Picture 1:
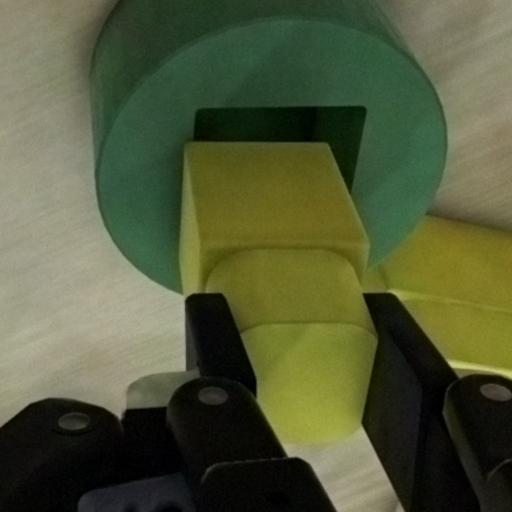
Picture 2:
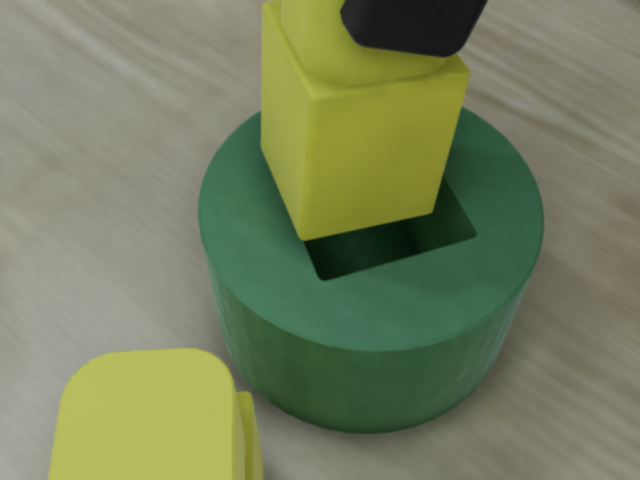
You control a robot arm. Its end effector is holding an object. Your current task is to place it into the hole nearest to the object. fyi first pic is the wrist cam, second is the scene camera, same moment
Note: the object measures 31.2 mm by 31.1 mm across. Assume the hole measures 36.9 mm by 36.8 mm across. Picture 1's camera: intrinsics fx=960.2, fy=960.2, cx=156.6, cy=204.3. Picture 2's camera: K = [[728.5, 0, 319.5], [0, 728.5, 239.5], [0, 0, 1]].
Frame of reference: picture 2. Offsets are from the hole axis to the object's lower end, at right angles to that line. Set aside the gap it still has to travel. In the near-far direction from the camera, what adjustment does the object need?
Move it nearer the camera.
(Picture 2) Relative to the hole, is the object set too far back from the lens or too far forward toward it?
Too far back from the lens, 2.6 mm.
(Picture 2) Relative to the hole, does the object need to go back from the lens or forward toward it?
Forward toward the lens, 2.6 mm.
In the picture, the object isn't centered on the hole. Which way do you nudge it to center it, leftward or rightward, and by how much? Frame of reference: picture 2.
Rightward, 6.2 mm
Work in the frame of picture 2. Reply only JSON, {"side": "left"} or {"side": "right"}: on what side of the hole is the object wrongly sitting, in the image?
{"side": "left"}
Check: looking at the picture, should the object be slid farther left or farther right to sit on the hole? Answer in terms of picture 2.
Farther right
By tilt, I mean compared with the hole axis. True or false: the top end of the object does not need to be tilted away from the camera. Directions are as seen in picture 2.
True
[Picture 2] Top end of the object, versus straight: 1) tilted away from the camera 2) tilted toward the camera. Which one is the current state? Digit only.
1
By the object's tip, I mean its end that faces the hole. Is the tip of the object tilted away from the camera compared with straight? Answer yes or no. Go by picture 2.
no
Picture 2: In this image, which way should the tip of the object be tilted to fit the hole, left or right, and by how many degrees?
Right, 4 degrees
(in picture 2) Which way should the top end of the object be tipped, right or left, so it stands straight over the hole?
It should be tipped left.
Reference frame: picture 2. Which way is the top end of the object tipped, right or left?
It's tipped right.
